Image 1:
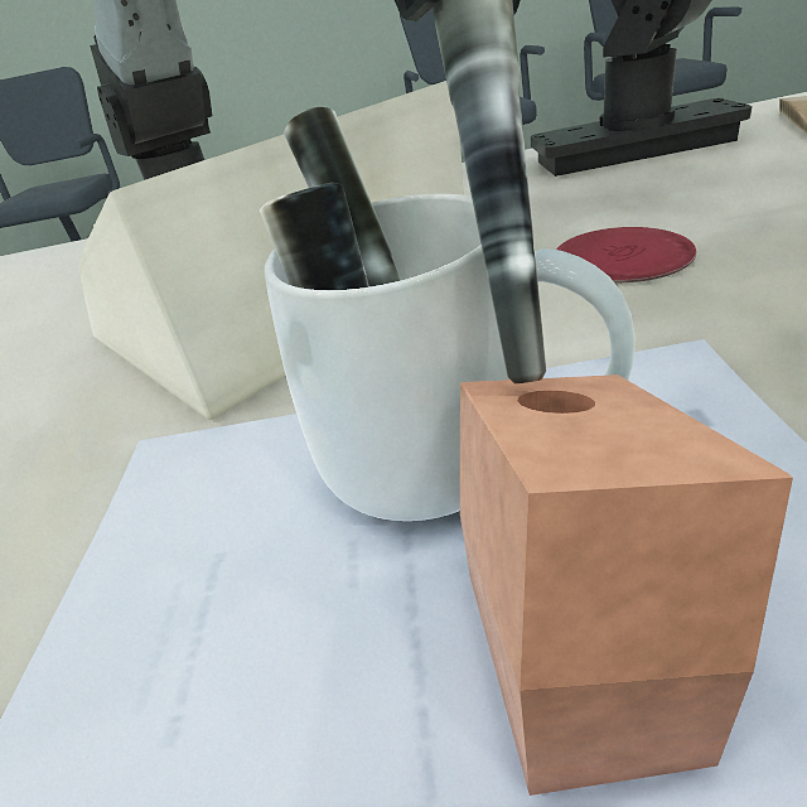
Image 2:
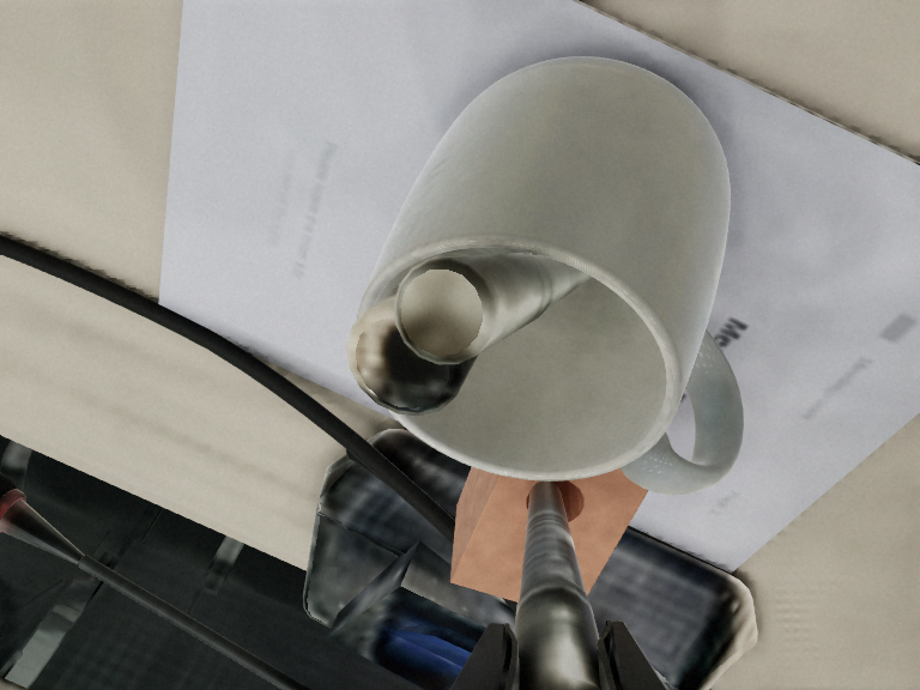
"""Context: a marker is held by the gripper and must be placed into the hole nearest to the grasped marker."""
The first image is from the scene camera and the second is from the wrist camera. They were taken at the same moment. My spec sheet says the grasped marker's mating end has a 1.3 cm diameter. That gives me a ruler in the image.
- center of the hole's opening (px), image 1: [555, 401]
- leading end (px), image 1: [528, 381]
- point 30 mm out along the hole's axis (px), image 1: [562, 279]
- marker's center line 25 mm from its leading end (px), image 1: [513, 285]
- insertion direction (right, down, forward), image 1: [0.03, 0.95, 0.31]
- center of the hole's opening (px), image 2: [555, 502]
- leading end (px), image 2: [545, 493]
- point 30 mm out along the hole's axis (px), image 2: [559, 567]
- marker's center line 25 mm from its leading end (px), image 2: [547, 525]
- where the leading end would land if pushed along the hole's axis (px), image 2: [544, 485]
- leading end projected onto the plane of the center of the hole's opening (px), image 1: [527, 396]
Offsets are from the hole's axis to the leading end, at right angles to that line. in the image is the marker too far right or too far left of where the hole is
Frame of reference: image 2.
too far left
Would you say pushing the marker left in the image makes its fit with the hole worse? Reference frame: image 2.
Yes
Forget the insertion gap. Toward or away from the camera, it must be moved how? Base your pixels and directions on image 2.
Away from the camera
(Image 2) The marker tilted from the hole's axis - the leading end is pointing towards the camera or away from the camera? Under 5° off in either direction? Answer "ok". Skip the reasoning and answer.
away
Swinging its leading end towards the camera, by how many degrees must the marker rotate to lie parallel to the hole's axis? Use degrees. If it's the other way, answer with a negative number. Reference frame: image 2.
17
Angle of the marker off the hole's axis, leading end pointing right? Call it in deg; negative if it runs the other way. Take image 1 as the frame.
11
